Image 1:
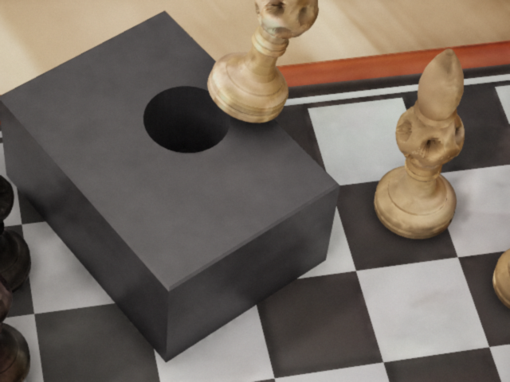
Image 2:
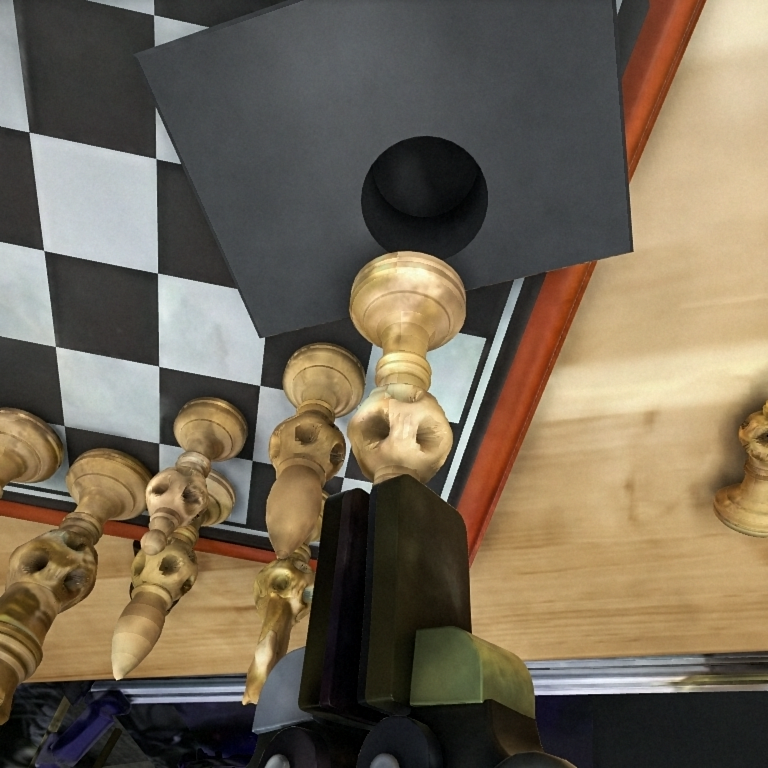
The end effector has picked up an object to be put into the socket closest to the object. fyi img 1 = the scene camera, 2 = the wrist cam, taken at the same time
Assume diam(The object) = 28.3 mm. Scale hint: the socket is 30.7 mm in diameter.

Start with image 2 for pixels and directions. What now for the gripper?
Swing the object's rear end 16° nearer to the camera, pivoting on its leading end. Shift the object 3 mm to the right and 20 mm nearer to the camera. Then guide it straight in.

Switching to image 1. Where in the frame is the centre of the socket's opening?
(186, 119)

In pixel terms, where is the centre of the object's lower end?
(244, 94)

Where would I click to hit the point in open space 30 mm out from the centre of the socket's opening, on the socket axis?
(189, 62)

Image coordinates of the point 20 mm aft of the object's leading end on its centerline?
(263, 54)

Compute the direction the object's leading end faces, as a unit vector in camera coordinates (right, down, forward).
[-0.33, 0.63, 0.70]

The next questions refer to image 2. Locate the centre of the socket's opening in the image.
(424, 202)

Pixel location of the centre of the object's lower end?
(408, 295)

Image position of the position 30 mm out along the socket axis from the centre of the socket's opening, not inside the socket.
(423, 248)

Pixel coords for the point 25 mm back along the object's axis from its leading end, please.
(402, 370)

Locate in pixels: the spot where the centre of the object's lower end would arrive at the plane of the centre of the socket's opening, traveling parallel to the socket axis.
(409, 280)

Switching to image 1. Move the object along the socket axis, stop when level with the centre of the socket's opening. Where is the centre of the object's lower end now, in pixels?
(243, 110)

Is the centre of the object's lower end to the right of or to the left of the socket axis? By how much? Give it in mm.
20 mm right

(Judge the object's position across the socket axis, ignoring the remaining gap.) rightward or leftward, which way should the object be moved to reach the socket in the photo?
leftward

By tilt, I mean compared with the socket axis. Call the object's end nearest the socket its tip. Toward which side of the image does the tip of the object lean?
Left

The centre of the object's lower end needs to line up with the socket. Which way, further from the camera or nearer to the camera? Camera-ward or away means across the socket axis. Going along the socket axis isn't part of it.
Nearer

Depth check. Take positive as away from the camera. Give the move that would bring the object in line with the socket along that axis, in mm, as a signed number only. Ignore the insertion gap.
-6
